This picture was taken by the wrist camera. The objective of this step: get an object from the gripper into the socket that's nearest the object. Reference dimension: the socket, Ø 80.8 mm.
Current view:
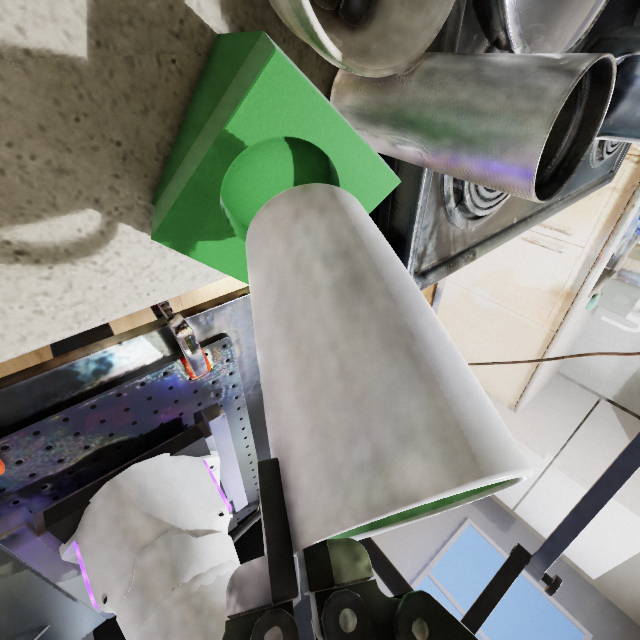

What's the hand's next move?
Tilt the object's rear end 4.4° toward the camera, pivoting on its leading end. Shift the object 6 mm left and 2 mm toward the camera. Then guide it straight in.
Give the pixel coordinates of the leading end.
[306, 237]
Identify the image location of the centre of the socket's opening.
[282, 200]
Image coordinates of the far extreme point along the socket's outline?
[299, 246]
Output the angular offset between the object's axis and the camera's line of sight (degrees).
41.3
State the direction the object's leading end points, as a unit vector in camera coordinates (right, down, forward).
[-0.26, -0.78, 0.57]
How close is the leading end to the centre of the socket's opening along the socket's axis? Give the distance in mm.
43 mm
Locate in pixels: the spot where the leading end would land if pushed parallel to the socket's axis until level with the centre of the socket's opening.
[292, 200]
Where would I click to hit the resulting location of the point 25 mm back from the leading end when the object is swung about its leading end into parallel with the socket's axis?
[316, 263]
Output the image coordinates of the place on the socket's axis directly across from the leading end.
[294, 238]
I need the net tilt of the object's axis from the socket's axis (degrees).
4.4
